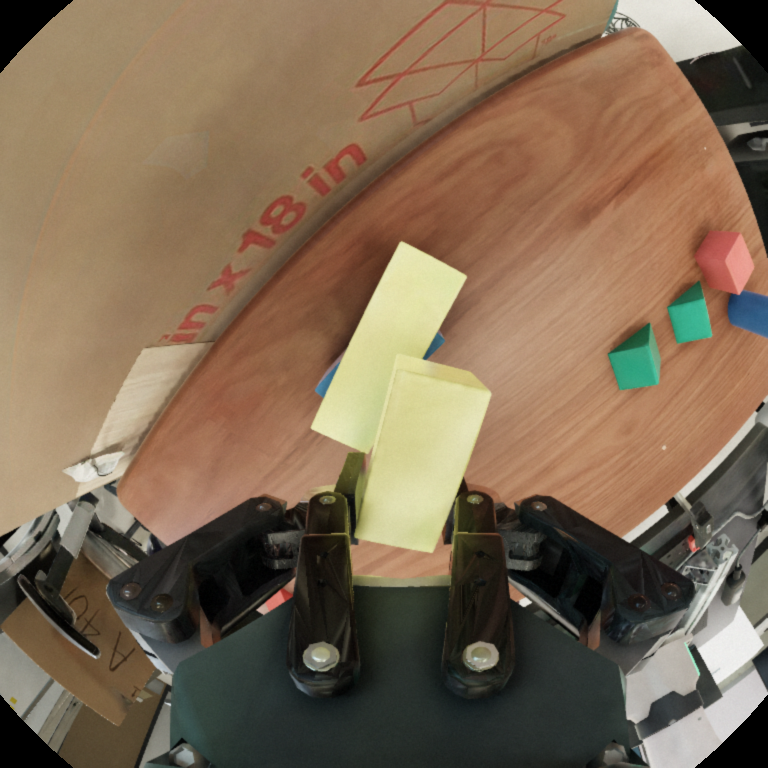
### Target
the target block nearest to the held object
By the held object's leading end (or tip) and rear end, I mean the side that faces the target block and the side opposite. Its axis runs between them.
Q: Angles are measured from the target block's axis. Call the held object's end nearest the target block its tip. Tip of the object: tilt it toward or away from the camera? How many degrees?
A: Toward, 8°
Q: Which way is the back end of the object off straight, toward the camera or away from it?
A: Toward the camera, by 8°.
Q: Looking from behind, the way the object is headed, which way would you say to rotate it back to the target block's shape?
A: Clockwise.
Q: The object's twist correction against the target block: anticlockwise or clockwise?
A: The twist correction is clockwise.
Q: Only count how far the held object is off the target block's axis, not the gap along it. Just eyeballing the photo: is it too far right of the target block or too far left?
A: It's too far right.
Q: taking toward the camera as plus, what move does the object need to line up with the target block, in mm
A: +26 mm
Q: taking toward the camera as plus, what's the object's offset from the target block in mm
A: -26 mm
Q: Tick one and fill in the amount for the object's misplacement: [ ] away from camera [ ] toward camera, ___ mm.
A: Away from camera, 26 mm
